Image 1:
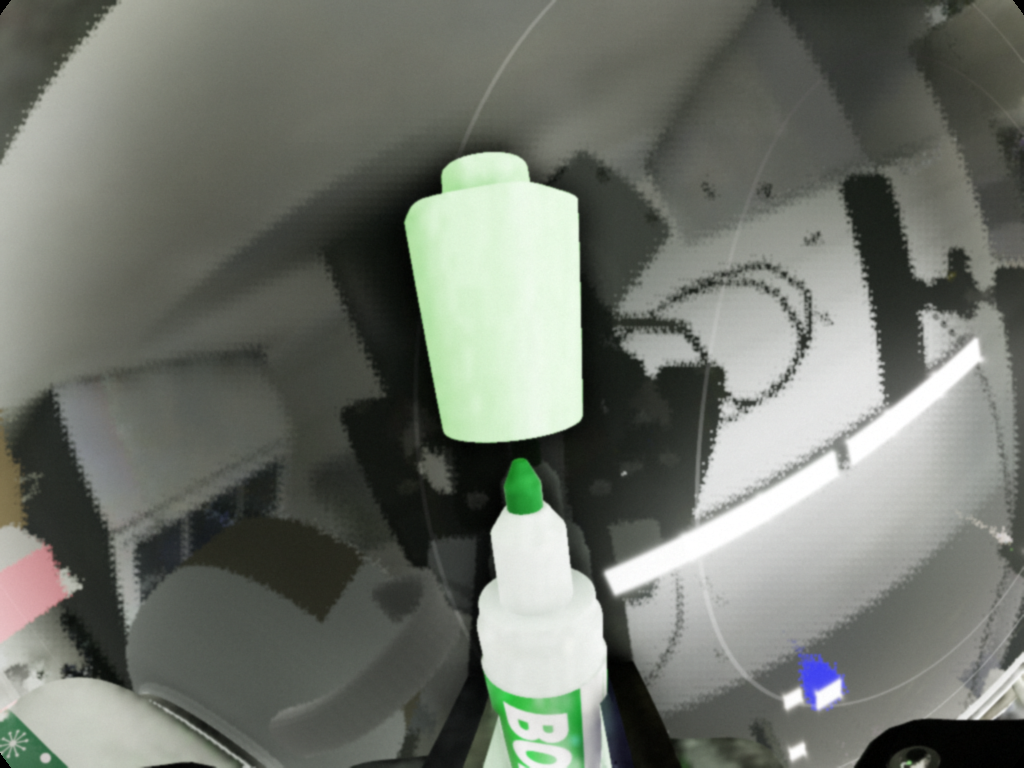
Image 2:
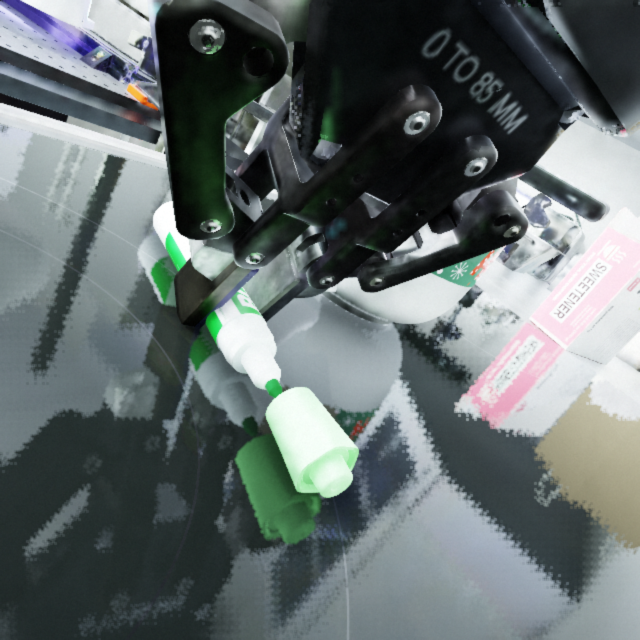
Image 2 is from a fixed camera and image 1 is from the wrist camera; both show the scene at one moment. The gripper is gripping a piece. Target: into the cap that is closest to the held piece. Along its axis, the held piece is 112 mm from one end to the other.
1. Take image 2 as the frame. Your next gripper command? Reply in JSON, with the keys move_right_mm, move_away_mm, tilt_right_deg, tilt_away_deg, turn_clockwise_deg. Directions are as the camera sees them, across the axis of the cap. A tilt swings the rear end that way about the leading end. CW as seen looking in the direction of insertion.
{"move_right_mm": 1.3, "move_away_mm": -0.9, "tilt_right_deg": 0, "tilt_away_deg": 1, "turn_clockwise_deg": 0}
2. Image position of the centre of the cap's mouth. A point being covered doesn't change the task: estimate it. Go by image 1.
[512, 421]
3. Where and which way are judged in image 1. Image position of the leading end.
[519, 459]
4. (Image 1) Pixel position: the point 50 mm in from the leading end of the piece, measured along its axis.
[553, 729]
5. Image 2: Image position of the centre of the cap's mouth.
[289, 406]
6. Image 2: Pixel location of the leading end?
[279, 398]
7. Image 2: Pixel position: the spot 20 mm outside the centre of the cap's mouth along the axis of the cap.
[262, 360]
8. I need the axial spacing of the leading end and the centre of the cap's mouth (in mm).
4.9 mm
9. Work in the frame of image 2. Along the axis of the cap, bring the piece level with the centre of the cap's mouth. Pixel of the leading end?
[286, 410]
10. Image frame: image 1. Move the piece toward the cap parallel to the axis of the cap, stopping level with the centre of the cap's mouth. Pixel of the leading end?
[514, 418]
